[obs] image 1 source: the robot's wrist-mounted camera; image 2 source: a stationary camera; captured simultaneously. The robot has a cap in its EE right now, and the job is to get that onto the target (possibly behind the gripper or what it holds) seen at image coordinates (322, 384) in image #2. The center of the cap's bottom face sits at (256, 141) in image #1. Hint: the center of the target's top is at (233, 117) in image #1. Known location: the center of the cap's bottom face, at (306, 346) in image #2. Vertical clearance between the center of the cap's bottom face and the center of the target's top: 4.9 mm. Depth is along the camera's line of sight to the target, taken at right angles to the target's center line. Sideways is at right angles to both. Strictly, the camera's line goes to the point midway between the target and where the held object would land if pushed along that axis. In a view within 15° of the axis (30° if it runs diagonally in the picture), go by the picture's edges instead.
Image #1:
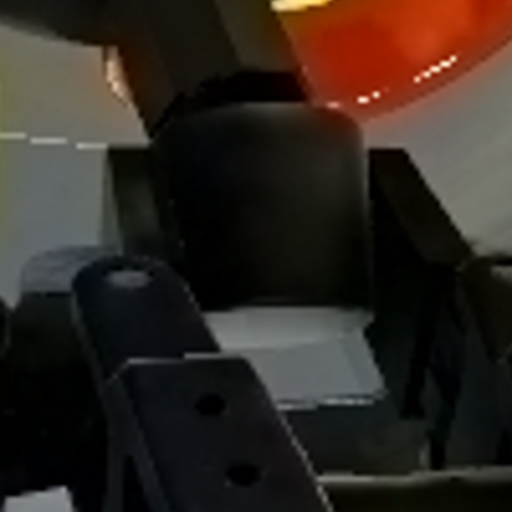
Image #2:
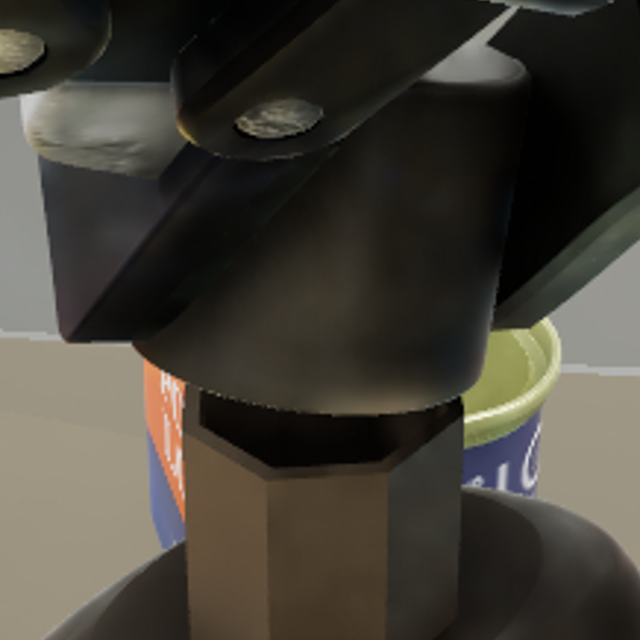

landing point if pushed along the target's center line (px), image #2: (307, 393)
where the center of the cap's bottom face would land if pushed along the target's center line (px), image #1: (244, 112)
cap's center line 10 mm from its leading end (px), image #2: (325, 232)

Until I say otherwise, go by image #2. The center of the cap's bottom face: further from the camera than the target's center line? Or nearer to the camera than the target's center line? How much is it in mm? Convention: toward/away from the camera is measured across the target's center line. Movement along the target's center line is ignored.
1.2 mm nearer
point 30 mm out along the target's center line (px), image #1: (306, 305)
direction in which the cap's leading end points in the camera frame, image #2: [-0.18, 0.98, 0.12]
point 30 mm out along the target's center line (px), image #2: (320, 76)

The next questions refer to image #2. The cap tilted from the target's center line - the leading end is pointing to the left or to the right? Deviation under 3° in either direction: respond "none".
left

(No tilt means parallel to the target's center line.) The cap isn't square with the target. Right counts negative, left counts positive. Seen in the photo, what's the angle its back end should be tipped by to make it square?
9°

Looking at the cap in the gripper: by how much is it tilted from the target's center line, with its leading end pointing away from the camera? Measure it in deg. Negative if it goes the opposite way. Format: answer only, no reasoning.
-17

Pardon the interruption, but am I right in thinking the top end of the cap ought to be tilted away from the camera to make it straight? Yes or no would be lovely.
No
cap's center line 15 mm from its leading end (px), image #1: (261, 246)
